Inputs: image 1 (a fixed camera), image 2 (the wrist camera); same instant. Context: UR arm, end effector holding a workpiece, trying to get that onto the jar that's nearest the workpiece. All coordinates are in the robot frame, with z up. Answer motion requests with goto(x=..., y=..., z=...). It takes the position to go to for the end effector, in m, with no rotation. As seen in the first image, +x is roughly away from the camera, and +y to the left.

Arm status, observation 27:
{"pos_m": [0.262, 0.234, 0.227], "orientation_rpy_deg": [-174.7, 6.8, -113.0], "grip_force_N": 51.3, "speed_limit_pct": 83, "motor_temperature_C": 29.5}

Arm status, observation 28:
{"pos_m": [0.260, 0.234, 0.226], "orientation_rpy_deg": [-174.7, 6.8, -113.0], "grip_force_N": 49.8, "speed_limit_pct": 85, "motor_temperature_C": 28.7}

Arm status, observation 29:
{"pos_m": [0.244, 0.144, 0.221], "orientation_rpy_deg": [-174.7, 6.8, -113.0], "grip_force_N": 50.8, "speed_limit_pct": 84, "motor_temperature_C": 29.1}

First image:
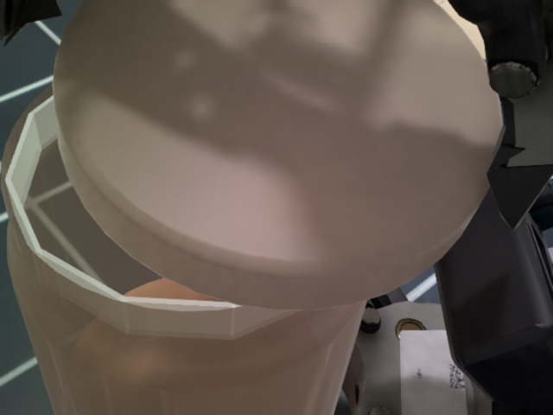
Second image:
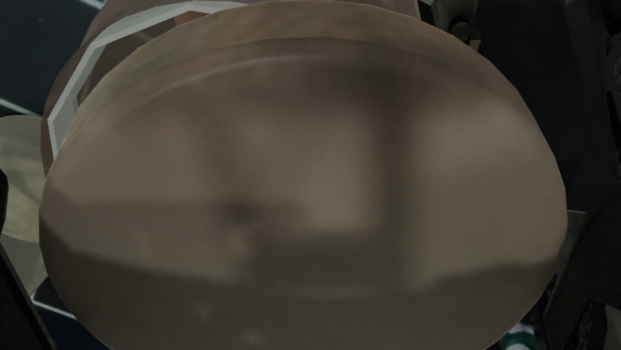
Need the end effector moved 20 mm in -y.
goto(x=0.244, y=0.124, z=0.221)

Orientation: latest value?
[-174.7, 6.8, -113.0]

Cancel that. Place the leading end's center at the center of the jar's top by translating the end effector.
goto(x=0.247, y=0.164, z=0.205)

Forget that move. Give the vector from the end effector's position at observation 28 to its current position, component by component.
[-0.016, -0.090, -0.005]
